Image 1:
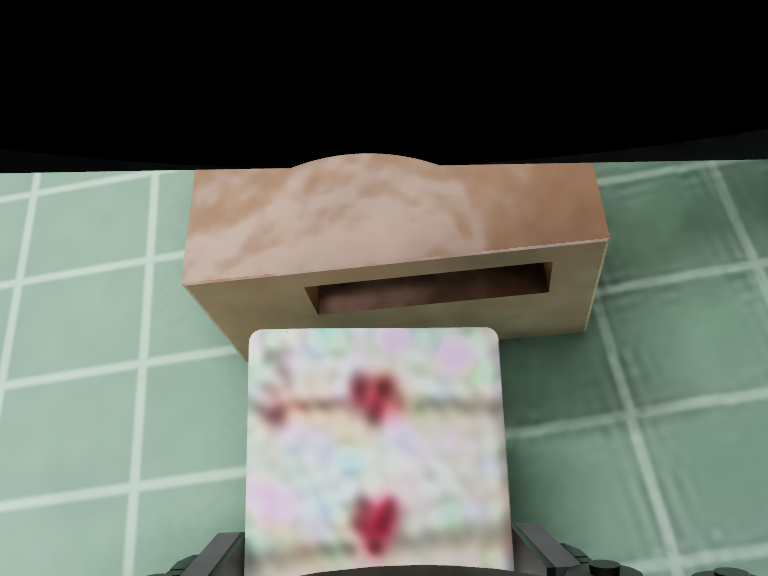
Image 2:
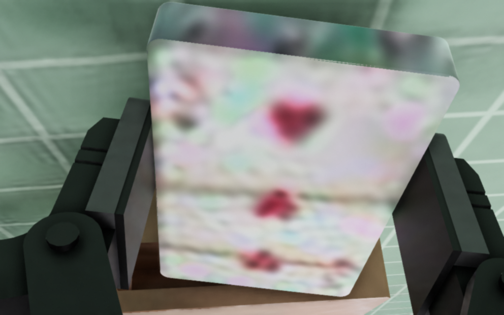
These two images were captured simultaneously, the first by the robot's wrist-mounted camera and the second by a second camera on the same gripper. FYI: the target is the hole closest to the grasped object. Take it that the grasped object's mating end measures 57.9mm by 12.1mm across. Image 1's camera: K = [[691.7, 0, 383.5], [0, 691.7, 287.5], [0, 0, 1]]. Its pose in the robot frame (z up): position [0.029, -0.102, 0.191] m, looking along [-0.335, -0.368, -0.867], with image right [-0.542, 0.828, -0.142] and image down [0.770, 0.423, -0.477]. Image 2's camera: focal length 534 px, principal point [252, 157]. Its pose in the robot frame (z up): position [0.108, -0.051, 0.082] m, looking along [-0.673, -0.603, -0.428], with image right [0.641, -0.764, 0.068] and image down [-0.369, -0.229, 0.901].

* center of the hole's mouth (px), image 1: [428, 289]
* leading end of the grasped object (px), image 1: [372, 331]
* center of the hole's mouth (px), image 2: [210, 262]
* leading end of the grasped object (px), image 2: [256, 270]
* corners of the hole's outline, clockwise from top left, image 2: [118, 243], [298, 236], [303, 281], [117, 290]
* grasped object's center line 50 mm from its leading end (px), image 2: [279, 169]
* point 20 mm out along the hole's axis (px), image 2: [211, 245]
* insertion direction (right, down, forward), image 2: [-0.08, 0.43, 0.90]
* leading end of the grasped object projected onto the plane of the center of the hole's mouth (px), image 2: [252, 280]
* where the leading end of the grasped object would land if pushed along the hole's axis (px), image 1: [371, 282]
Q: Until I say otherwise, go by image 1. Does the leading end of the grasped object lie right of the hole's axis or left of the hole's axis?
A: left
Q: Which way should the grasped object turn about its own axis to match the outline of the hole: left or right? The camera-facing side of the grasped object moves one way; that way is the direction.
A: left
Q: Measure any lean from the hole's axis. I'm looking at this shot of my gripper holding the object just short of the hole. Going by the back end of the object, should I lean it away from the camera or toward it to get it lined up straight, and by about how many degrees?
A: Toward the camera, 15°
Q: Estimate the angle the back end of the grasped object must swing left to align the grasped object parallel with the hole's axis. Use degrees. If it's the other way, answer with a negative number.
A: -1
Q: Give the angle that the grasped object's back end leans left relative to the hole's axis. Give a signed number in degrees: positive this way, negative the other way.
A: 1
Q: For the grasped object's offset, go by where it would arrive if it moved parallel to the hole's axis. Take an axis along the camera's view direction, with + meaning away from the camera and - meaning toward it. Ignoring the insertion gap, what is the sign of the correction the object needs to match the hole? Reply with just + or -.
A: +
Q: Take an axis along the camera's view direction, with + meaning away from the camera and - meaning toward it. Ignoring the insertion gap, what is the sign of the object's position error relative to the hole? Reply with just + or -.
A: -
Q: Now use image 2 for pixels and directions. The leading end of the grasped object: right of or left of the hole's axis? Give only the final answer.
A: right
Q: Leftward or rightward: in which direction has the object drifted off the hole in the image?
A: Rightward
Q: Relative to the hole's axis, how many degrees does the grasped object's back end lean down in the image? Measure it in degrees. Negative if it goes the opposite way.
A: -15
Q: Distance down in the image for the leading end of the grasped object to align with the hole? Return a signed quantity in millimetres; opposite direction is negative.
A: -5.8
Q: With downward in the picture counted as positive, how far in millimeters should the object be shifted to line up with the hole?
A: -5.8 mm
